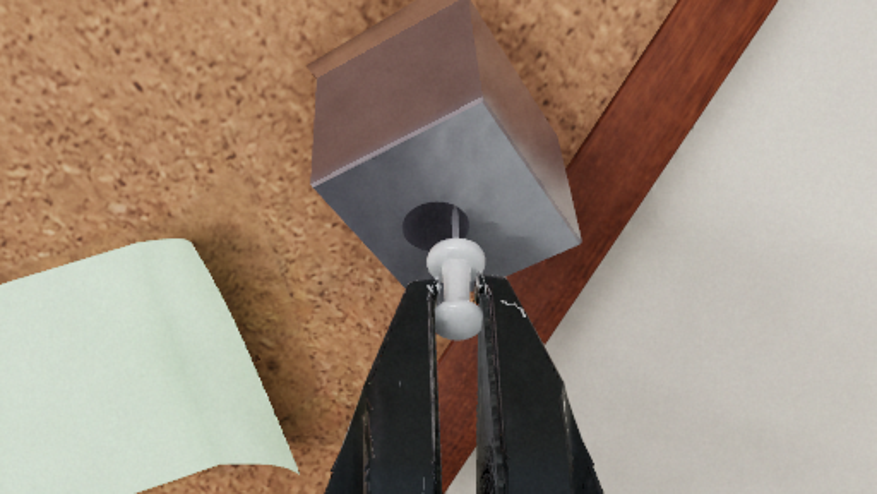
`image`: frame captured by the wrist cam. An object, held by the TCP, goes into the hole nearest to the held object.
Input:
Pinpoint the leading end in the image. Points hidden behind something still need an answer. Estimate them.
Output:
(454, 204)
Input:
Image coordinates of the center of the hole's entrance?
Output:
(435, 227)
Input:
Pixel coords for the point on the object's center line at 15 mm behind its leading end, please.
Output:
(456, 277)
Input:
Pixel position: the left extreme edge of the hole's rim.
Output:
(402, 230)
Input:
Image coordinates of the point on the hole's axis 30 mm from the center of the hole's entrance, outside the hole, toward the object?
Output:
(448, 388)
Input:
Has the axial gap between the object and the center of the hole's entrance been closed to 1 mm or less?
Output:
Yes
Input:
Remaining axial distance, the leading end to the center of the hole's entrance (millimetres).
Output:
0.0 mm
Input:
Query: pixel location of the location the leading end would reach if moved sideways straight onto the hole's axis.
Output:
(435, 227)
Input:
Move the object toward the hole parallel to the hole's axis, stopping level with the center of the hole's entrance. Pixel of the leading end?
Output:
(454, 204)
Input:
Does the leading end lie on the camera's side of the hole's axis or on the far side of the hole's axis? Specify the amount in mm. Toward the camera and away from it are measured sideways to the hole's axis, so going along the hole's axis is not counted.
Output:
4.1 mm to the camera's side
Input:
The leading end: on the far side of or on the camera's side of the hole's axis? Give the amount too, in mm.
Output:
4.1 mm to the camera's side
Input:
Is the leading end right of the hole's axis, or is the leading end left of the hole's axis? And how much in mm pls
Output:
3.1 mm right
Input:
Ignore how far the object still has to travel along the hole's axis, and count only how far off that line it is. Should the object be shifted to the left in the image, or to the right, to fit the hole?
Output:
It should be shifted to the left.
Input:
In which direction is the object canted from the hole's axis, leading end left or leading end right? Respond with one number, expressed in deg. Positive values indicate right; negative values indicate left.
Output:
3
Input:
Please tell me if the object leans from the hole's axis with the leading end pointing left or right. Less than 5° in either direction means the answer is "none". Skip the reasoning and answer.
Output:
none
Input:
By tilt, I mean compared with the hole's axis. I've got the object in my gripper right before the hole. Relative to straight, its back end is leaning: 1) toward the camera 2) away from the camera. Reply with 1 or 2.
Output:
1
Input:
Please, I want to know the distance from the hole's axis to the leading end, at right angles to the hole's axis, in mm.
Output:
5.2
